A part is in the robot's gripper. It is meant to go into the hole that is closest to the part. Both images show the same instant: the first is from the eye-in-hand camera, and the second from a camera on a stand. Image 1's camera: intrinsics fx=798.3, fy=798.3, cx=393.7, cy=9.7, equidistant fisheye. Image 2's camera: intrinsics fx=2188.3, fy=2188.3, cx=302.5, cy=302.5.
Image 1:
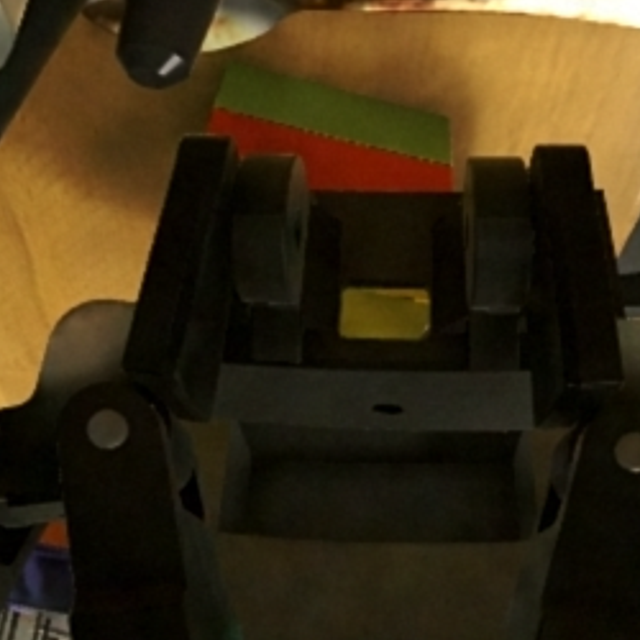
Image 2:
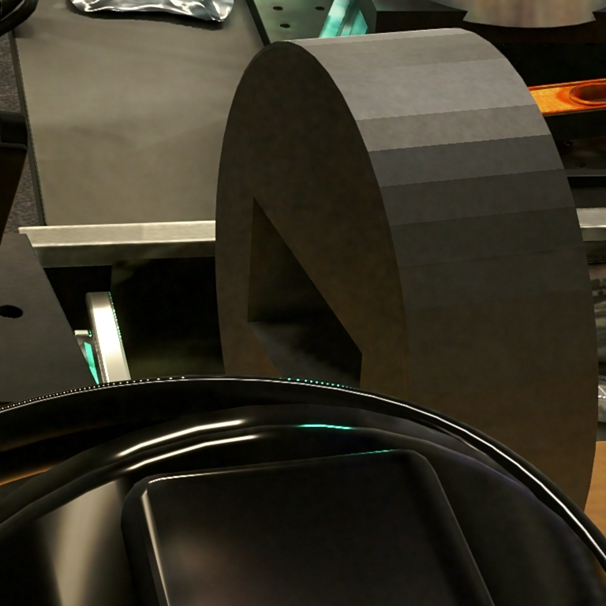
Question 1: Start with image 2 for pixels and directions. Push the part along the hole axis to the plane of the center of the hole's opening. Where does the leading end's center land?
[294, 346]
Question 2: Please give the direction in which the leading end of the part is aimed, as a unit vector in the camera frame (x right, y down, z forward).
[0.93, -0.01, 0.38]
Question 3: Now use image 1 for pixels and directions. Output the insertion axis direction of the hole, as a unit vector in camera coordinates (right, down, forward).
[0.01, 0.82, 0.58]
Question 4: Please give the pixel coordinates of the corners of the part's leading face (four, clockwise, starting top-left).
[209, 268], [576, 271], [594, 427], [184, 421]
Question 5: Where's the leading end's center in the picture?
[389, 350]
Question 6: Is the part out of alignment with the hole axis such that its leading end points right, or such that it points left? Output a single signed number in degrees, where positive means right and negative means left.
1
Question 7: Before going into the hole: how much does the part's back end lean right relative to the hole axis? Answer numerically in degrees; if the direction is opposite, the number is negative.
-1
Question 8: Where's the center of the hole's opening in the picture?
[378, 478]
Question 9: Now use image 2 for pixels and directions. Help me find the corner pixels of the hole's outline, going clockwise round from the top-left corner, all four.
[253, 196], [362, 351], [351, 487], [246, 322]
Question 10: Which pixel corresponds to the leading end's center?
[57, 375]
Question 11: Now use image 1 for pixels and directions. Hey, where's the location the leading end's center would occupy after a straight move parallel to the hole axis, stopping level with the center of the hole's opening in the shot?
[392, 462]
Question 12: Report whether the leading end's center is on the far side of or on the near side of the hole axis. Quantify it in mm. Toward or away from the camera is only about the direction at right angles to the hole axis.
4.6 mm to the far side
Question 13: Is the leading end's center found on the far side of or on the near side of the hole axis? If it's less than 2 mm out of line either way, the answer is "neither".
far side
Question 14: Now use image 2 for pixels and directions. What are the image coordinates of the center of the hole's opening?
[300, 335]
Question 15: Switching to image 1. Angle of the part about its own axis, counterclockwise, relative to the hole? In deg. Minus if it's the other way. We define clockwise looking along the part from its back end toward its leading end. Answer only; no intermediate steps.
0
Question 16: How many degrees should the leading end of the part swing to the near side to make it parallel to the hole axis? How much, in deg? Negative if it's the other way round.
7
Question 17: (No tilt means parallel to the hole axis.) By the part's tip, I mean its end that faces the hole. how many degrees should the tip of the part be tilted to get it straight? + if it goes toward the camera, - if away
+7°
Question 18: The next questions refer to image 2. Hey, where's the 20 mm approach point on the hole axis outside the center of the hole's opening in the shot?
[219, 345]
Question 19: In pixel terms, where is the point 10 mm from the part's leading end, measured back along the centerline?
[14, 376]
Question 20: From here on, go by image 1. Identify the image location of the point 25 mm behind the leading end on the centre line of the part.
[386, 291]
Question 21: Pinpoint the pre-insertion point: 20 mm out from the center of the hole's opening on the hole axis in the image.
[376, 448]
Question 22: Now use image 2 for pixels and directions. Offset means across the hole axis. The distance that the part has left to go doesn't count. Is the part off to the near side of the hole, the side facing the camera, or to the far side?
far
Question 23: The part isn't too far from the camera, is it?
Yes, it is.
